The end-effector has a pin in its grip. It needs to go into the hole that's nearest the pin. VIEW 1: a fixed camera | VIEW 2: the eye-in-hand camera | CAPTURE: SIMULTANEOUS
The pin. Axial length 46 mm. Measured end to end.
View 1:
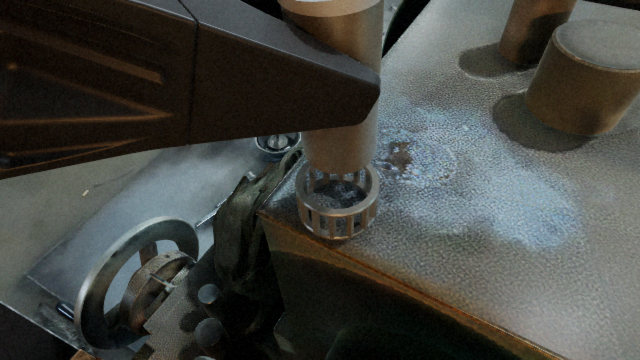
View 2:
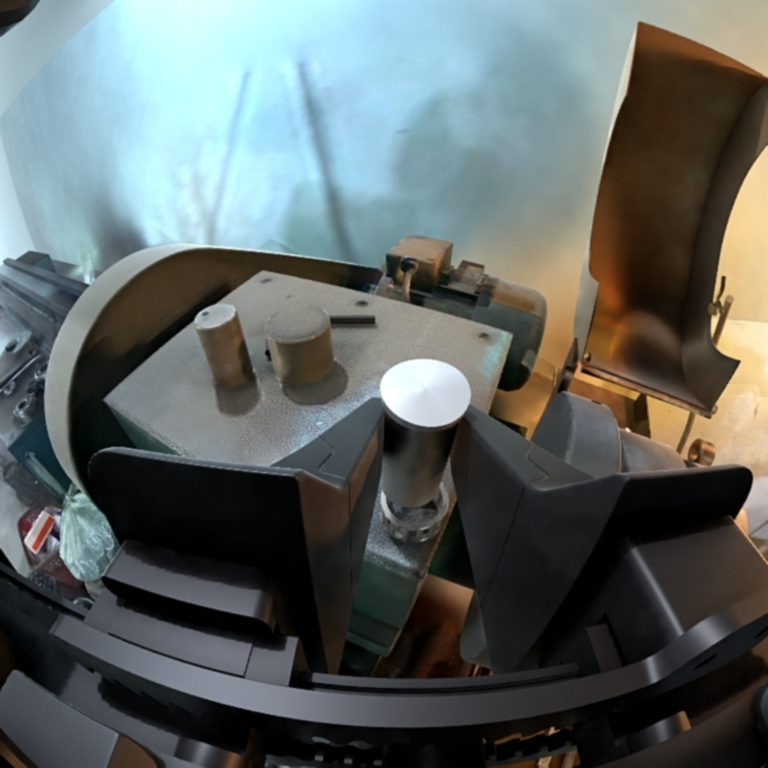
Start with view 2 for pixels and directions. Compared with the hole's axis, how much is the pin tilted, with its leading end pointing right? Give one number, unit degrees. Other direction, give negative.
-1.4

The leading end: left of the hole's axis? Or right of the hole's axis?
Left

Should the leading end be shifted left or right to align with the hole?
Right

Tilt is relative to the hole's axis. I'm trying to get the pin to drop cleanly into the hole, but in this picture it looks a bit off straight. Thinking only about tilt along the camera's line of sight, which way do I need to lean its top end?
Away from the camera

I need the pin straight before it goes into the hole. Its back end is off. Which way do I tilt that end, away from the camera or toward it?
Away from the camera.

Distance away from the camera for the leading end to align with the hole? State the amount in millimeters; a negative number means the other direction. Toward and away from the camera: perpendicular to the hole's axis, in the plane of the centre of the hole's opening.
0

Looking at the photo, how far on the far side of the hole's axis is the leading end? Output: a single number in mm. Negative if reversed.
0
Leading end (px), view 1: (340,148)
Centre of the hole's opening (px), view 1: (337,180)
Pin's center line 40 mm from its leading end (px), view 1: (332,3)
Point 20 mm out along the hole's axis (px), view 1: (337,129)
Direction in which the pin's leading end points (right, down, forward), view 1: [0.08, 0.63, 0.77]
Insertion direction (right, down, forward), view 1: [0.04, 0.65, 0.76]
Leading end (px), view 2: (409,481)
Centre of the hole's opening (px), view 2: (414,498)
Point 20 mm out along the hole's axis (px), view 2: (419,468)
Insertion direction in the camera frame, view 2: [-0.01, 0.71, 0.70]
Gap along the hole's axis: 11 mm
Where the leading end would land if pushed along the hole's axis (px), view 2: (407,496)
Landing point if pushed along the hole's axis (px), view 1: (339,174)

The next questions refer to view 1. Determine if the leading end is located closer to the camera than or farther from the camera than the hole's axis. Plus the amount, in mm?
Farther, 2 mm
